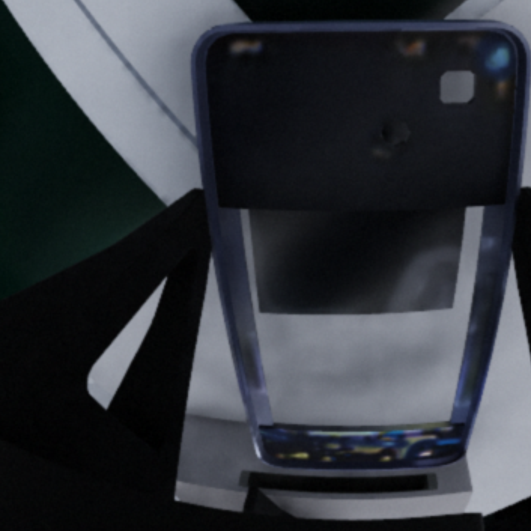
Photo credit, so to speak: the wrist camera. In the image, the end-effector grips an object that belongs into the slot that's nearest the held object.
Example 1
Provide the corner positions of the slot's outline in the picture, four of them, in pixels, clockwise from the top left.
(249, 471), (427, 474), (428, 489), (246, 486)

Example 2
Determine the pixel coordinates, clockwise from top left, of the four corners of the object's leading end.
(273, 454), (449, 452), (452, 466), (270, 467)

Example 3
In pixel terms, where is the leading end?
(361, 464)

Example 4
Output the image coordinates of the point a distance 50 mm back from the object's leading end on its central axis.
(362, 391)

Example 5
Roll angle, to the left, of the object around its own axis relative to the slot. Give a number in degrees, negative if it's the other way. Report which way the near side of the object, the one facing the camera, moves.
0

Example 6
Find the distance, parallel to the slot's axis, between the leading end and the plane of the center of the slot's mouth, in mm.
32.3 mm

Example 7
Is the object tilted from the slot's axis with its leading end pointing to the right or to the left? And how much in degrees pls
Left, 1 degree

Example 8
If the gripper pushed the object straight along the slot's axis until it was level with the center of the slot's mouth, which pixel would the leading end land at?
(362, 493)

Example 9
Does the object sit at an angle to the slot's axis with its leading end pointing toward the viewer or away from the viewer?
Toward

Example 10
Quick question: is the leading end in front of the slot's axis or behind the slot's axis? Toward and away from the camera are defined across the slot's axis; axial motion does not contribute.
In front

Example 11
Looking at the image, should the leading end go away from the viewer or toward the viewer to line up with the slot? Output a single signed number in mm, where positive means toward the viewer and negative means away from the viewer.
-5.9
